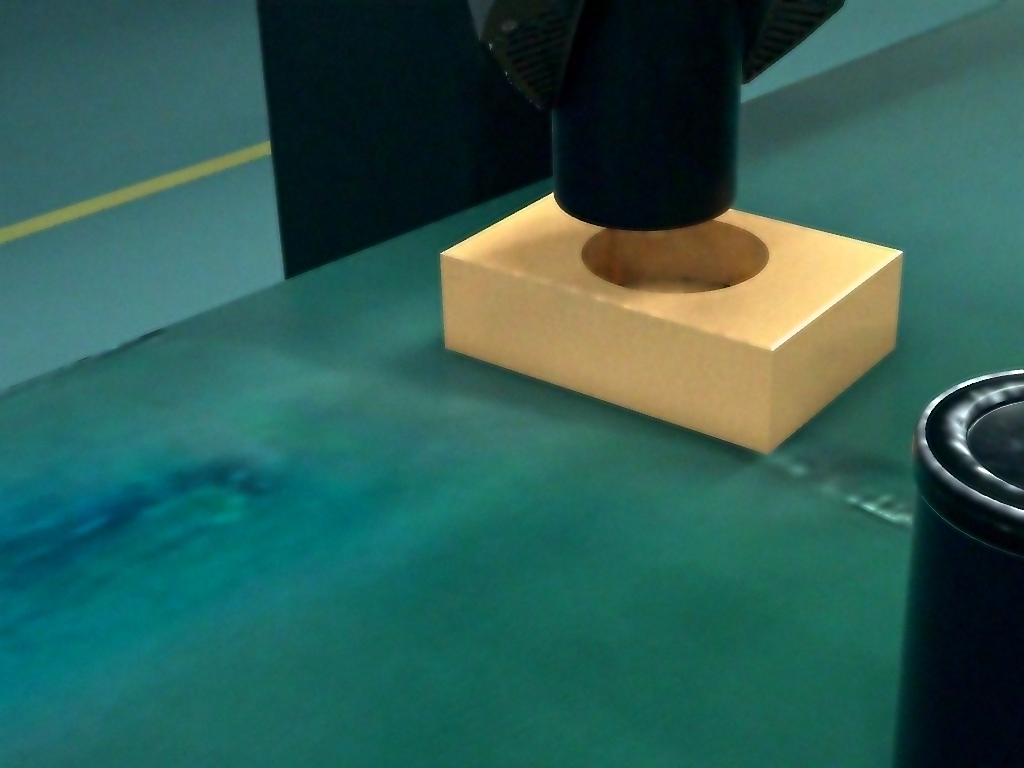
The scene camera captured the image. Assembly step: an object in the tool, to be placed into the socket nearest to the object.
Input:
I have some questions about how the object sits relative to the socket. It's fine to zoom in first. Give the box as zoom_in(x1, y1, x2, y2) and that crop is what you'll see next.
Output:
zoom_in(370, 0, 790, 420)
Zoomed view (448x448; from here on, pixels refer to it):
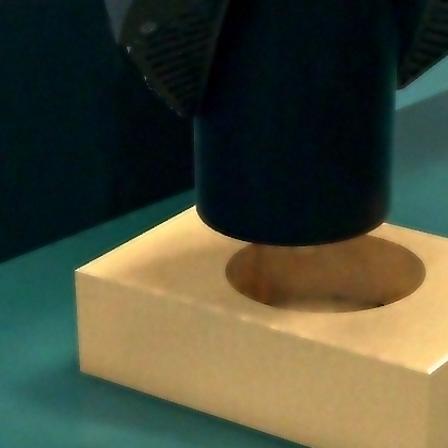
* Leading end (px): (293, 207)
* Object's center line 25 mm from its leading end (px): (294, 131)
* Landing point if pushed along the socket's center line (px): (293, 263)
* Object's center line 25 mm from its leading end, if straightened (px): (294, 130)
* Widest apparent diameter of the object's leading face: 196 px
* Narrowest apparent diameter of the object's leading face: 76 px
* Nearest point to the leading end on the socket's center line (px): (326, 213)
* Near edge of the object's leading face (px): (292, 247)
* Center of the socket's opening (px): (325, 270)
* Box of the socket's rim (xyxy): [225, 231, 425, 312]
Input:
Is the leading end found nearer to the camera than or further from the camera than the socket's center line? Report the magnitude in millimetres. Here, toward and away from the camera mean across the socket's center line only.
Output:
4.7 mm further
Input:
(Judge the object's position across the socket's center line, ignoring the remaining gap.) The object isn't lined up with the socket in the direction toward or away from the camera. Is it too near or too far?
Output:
Too far
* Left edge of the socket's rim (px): (225, 269)
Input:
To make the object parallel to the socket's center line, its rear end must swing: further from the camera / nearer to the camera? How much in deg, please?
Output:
0.5° further
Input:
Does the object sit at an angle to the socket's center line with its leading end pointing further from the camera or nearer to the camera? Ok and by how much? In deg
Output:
0.5° further
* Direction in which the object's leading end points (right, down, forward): [0.03, 0.87, 0.48]
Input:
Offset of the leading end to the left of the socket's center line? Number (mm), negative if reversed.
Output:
10.0
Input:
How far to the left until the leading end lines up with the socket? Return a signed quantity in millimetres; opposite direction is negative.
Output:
-10.0
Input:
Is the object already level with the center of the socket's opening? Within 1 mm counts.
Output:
No
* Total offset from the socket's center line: 11.1 mm
